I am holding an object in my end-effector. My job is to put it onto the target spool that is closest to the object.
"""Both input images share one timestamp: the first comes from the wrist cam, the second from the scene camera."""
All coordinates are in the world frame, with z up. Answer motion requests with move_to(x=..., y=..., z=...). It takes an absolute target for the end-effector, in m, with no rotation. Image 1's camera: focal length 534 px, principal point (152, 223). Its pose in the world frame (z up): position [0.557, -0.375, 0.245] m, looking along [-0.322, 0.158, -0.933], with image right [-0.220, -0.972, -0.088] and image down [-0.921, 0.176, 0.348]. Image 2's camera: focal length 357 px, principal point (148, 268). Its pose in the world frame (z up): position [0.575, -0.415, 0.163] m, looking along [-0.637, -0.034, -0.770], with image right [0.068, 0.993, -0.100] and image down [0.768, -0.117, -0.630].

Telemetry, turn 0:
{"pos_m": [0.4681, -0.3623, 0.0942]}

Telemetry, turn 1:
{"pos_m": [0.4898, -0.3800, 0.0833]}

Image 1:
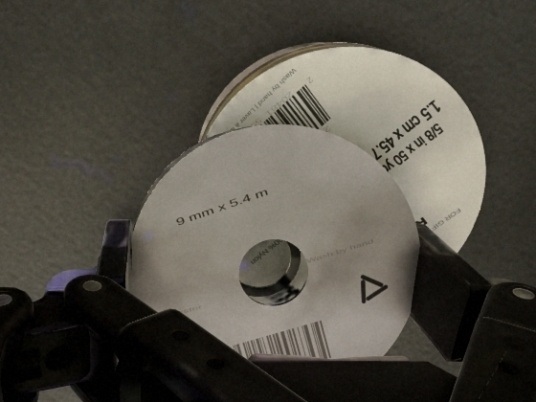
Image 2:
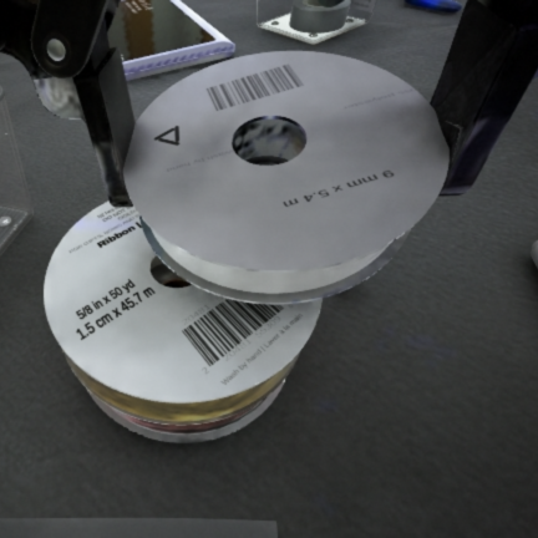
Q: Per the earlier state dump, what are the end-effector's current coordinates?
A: [0.4898, -0.3800, 0.0833]
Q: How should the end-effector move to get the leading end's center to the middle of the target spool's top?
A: move_to(x=0.4965, y=-0.4096, z=0.0579)
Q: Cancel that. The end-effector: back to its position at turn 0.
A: move_to(x=0.4681, y=-0.3623, z=0.0942)
